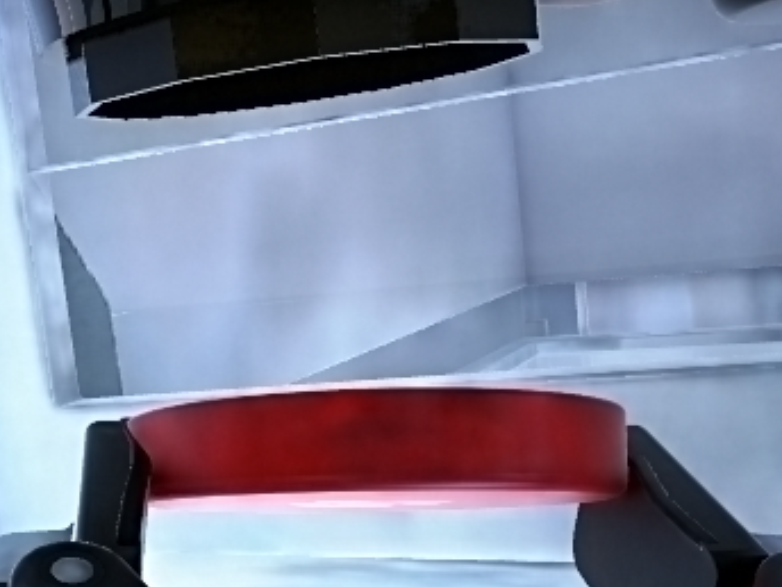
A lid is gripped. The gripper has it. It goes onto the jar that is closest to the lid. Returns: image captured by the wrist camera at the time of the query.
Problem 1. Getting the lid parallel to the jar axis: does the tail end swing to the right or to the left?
Right
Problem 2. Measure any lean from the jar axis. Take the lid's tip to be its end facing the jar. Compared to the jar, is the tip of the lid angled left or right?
Right.
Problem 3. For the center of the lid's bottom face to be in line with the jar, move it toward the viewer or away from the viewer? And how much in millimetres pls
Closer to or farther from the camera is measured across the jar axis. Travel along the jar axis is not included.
Hard to tell from this view: probably between 12 mm toward and 1 mm away. A closer look or another angle would help.
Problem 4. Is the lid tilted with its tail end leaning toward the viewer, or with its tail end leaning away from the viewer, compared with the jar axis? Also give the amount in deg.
17° toward
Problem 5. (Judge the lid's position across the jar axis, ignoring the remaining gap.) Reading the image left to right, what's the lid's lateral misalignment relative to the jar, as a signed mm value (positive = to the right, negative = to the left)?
+3 mm
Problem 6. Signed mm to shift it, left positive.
3 mm
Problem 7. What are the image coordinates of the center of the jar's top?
[304, 85]
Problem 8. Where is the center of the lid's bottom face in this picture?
[366, 420]
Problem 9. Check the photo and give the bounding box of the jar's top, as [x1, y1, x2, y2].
[79, 39, 542, 121]
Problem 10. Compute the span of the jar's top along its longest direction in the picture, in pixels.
469
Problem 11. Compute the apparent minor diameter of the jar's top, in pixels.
43
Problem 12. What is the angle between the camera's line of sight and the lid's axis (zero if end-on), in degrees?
84
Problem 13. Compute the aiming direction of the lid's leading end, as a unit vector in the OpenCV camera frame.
[-0.01, -0.99, 0.13]
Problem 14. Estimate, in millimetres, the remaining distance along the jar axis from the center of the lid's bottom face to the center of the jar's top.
44 mm
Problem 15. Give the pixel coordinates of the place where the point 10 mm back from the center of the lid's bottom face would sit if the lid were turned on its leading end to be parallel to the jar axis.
[374, 493]
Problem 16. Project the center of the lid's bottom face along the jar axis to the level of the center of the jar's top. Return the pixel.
[329, 84]
